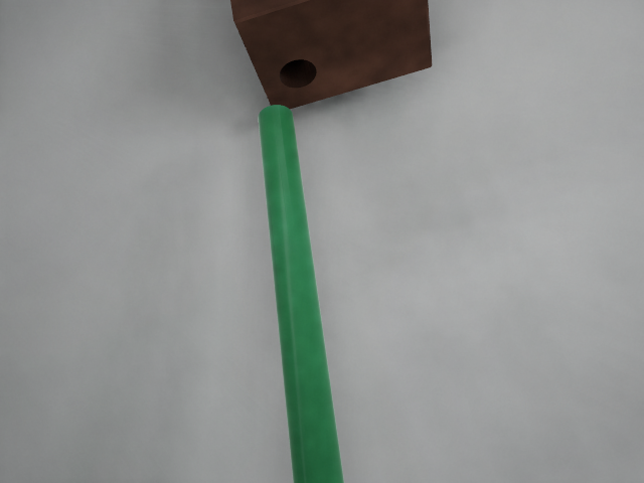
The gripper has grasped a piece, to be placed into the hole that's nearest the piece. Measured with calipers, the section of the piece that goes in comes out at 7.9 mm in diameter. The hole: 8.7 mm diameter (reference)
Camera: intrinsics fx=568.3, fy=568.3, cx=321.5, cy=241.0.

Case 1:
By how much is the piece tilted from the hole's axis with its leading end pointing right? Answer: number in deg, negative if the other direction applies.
2.6
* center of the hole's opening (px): (298, 74)
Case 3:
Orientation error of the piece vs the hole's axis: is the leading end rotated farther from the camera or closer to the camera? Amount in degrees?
1.0° farther
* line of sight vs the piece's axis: 46.4°
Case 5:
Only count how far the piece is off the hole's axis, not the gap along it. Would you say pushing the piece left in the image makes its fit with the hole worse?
Yes
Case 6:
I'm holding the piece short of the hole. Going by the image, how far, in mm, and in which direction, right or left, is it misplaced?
7.0 mm, left
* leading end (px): (275, 117)
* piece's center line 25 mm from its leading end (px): (286, 210)
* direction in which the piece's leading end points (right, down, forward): [-0.13, -0.85, 0.51]
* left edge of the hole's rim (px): (279, 77)
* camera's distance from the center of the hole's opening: 13.8 cm
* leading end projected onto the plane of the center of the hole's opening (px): (268, 78)
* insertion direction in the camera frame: [-0.18, -0.85, 0.50]
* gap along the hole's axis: 12.3 mm
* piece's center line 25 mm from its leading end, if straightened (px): (292, 210)
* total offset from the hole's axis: 7.0 mm
